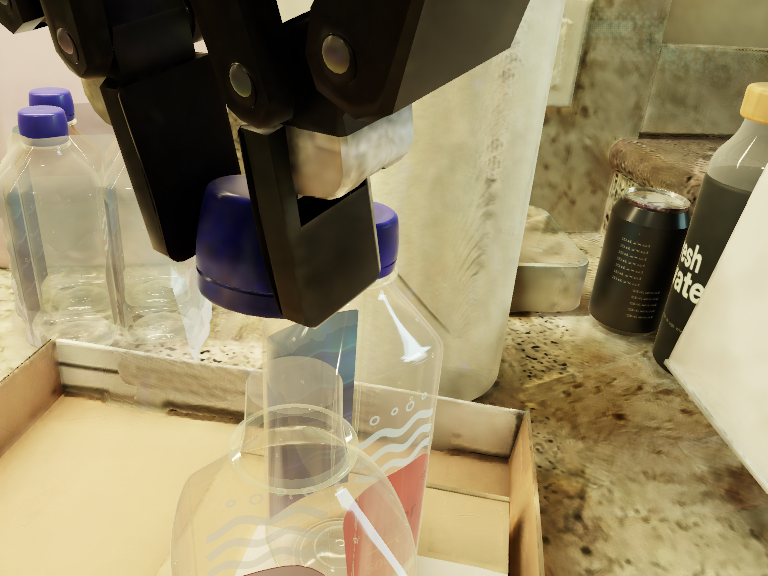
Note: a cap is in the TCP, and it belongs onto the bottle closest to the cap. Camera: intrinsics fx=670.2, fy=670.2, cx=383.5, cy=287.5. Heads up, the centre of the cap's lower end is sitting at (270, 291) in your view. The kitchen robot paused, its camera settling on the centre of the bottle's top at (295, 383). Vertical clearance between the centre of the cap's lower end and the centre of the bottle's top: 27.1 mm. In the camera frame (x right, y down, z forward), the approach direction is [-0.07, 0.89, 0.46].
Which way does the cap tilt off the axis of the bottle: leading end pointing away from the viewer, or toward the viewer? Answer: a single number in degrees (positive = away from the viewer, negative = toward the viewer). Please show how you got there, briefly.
If it were straight, the cap would be seen about 62° from end-on
It's seen about 70° from end-on
Its tail end leans 70 - 62 = 8° away from the viewer, so its leading end points toward the viewer
Answer: -8

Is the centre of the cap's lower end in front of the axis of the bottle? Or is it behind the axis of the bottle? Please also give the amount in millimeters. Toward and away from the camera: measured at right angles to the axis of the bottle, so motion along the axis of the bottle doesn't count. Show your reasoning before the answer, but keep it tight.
Leading end at (270, 291), bottle at (295, 383)
Gap along the axis ≈ 27.1 mm
Pushed straight on, it lands at (271, 397)
Its miss has a component of 13.8 px toward the viewer
Scale that way ≈ 2.59 px/mm
Offset = 13.8 / 2.59 = 5.3 mm
Answer: In front, 5.3 mm

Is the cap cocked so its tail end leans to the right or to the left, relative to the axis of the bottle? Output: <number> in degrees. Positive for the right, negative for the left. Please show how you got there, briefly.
Leading end at (270, 291)
10 mm back along its center line: (275, 245)
If it were straight, that would be at (270, 247)
The difference has a component of 5.0 px to the right
At about 5.02 px/mm, that's 5.0 / 5.02 = 1.0 mm
Its tail end leans asin(1.0 / 10) = 6° that way, so its leading end points to the left
Answer: 6

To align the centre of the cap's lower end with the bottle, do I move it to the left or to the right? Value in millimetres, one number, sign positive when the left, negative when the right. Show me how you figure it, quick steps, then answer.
Leading end at (270, 291), bottle at (295, 383)
Gap along the axis ≈ 27.1 mm
Pushed straight on, it lands at (271, 397)
Its miss has a component of 23.5 px to the left
Scale that way ≈ 4.39 px/mm
Offset = 23.5 / 4.39 = 5.4 mm
Answer: -5.4
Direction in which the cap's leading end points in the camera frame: [-0.15, 0.93, 0.32]
